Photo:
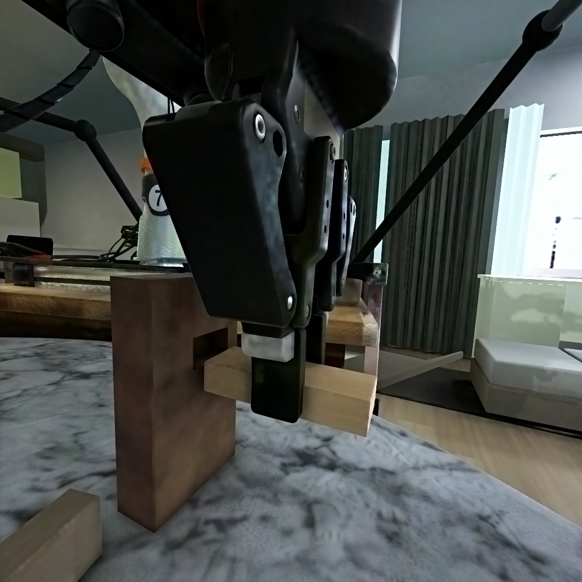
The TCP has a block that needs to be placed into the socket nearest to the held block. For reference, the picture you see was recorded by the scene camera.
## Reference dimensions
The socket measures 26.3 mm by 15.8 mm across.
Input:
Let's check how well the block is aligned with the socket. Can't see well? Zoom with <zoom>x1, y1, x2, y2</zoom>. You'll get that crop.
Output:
<zoom>130, 200, 420, 490</zoom>
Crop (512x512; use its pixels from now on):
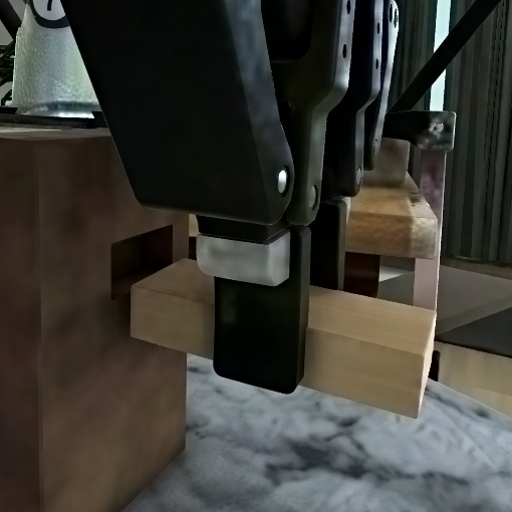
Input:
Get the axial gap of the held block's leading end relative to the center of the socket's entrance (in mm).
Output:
5.5
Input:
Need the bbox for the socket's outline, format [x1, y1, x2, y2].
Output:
[110, 223, 172, 301]
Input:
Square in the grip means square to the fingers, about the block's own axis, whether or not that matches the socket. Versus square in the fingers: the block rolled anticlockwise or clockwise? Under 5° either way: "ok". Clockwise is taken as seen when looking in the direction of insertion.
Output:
ok
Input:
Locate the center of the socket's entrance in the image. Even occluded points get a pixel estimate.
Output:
x=144, y=259
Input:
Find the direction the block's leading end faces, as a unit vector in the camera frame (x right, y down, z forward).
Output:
[-0.92, -0.11, 0.37]
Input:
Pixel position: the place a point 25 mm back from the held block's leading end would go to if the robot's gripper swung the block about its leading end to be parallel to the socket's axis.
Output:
x=233, y=312
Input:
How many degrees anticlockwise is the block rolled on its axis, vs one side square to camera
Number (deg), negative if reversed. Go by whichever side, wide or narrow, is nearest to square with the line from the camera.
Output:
28
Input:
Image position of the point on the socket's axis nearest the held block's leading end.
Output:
x=159, y=262
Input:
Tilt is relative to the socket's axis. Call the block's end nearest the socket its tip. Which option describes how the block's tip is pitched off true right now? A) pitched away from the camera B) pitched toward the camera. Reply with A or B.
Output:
B
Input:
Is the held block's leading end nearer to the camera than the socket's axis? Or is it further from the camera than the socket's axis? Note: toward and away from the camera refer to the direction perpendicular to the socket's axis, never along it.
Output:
further
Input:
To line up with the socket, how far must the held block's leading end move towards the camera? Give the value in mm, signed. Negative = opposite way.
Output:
3.5
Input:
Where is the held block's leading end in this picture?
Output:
x=158, y=294
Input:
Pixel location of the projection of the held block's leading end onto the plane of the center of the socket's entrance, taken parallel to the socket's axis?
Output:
x=143, y=290
